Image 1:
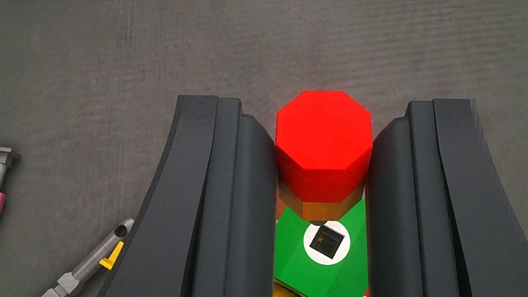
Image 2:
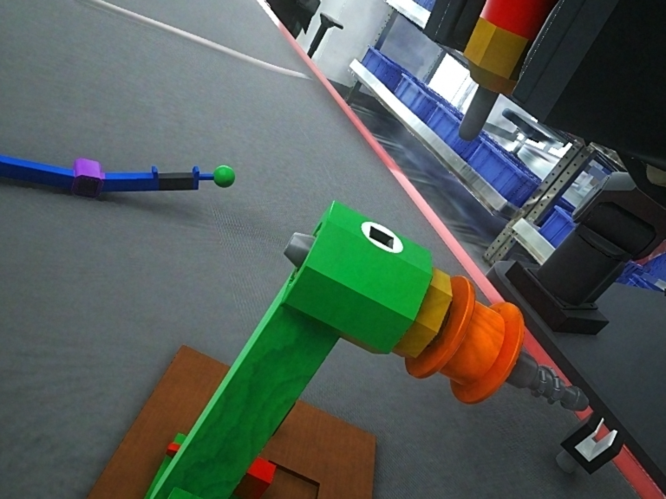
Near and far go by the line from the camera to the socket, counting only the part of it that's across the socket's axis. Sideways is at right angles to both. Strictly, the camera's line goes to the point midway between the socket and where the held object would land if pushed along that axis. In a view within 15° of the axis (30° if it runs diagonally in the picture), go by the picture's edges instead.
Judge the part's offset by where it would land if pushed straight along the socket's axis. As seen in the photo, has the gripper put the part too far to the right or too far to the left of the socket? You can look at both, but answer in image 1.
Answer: It has put it too far to the left.
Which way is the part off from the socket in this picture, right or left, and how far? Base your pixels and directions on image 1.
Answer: Left, 4 mm
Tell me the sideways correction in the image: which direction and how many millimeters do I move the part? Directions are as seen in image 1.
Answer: Right, 4 mm
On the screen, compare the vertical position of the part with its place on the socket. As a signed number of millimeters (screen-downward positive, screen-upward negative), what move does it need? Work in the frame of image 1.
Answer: -2 mm
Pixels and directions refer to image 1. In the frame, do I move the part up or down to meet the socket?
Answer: up
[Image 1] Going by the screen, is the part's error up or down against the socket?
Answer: The error is down on the screen.
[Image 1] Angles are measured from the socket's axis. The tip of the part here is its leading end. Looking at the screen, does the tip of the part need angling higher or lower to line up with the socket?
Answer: Higher
